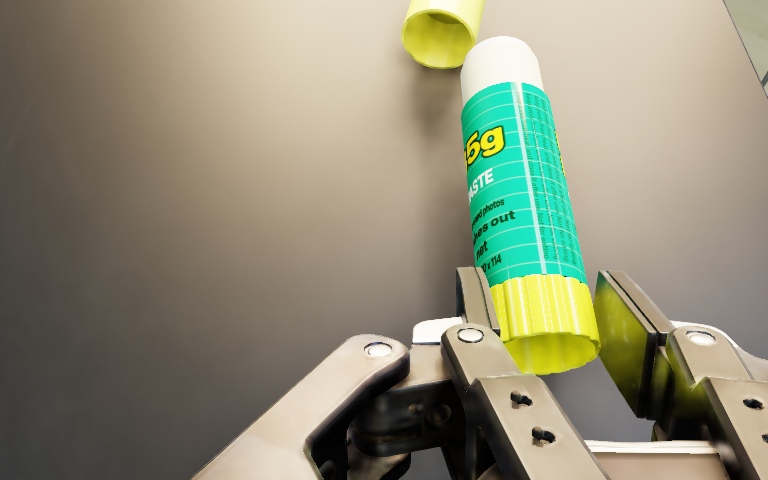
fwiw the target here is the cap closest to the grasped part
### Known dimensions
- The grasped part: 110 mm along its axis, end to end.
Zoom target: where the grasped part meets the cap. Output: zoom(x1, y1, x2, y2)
zoom(280, 0, 710, 430)
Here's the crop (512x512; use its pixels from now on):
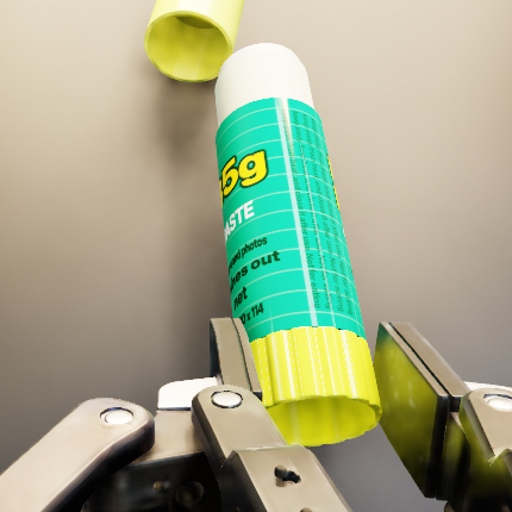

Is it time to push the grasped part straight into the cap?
No. Swing the grasped part's back end 14 degrees left and 2 degrees to the far side, pivoting on its leading end. Move the grasped part 23.9 mm left and 17.8 mm to the far side. Then slide it straight in.

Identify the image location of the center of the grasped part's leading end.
(259, 75)

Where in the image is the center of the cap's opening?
(187, 48)

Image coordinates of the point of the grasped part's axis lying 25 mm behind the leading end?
(268, 137)

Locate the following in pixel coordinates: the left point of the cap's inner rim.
(147, 39)

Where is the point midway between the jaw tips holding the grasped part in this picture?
(304, 360)

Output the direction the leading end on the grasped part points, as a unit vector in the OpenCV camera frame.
[-0.01, -0.84, 0.54]

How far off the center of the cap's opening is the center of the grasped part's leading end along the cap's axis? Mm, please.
24.2 mm

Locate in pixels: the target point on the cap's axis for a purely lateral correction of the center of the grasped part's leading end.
(173, 99)

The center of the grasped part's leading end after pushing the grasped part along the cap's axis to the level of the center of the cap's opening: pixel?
(270, 22)

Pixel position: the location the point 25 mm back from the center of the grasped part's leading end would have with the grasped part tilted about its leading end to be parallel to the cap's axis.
(246, 137)

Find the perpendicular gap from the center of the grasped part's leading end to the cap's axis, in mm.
29.8 mm
